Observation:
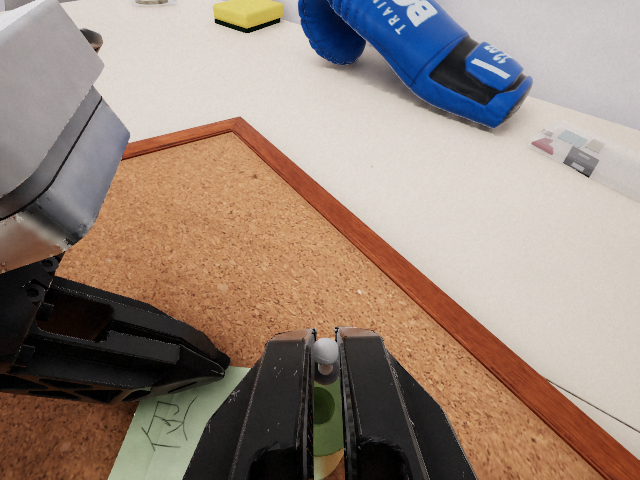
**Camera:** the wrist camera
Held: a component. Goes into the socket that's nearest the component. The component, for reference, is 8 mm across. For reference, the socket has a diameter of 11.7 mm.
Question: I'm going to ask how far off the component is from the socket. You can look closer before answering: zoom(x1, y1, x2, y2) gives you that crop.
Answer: zoom(230, 330, 370, 470)
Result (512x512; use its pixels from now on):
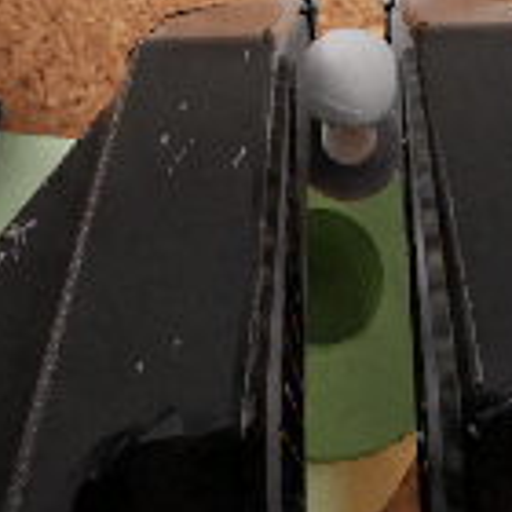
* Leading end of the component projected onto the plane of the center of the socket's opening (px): [327, 277]
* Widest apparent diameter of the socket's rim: 139 px
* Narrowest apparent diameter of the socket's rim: 130 px
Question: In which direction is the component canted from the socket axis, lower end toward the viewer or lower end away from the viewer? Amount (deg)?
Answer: 3° away
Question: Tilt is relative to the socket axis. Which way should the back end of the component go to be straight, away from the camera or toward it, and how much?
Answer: Away from the camera, 3 degrees.
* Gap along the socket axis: 15.9 mm
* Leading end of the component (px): [346, 206]
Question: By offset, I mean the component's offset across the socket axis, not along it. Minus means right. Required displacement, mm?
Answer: 0.8 mm
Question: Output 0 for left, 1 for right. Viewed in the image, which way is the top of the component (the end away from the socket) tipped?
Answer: 0
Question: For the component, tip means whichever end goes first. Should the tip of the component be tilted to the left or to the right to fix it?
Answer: The tip should be tilted to the left.
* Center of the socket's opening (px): [319, 274]
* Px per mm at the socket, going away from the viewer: 11.8
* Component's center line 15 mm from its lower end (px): [348, 127]
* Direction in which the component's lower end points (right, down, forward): [0.00, 0.68, 0.73]
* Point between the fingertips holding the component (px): [349, 24]
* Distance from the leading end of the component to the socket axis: 0.8 mm
